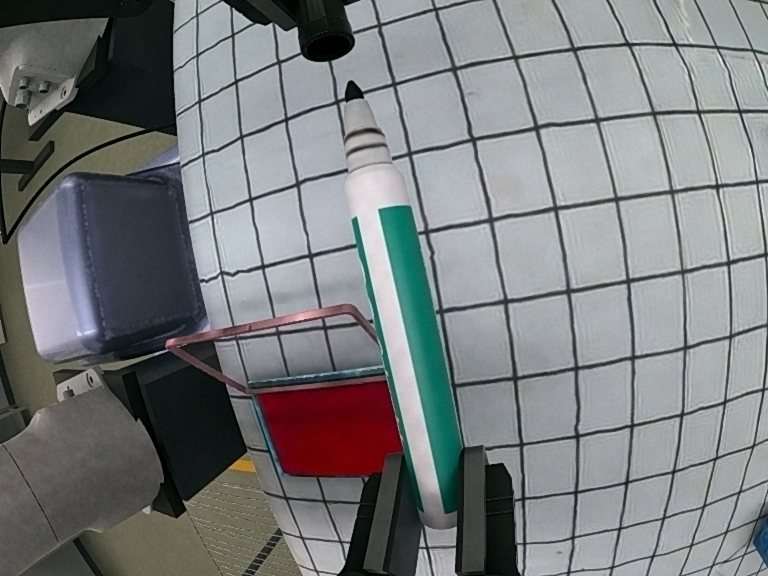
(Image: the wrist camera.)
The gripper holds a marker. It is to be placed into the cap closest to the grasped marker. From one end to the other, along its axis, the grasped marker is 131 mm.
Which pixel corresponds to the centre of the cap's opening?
(328, 48)

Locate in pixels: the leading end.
(350, 81)

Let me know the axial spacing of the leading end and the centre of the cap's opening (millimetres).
11.4 mm

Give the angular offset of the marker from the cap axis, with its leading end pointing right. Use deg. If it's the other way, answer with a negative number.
+0.4

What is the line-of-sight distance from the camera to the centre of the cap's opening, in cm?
11.6 cm

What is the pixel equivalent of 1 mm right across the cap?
3.5

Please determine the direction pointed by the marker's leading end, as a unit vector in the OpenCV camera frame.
[-0.22, -0.98, -0.02]

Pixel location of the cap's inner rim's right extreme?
(350, 43)

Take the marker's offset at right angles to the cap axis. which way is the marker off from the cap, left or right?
right

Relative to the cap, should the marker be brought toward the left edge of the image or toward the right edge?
It should be brought toward the left edge.

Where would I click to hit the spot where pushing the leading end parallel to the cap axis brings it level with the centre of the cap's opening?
(342, 50)

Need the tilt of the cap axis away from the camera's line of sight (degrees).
55.4°

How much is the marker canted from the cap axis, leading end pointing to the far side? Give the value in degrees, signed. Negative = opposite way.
+2.1

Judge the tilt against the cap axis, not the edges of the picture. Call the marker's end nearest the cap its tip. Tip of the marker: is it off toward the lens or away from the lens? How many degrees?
Away from the lens, 2.1°

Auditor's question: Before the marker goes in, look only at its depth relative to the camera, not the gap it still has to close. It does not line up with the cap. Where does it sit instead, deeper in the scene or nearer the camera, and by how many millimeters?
Deeper in the scene, 3.2 mm

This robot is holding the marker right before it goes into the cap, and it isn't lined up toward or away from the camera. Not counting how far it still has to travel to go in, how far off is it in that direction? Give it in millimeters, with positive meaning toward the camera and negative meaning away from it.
-3.2 mm

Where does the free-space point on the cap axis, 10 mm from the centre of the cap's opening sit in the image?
(334, 75)

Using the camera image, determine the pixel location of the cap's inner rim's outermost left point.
(306, 53)
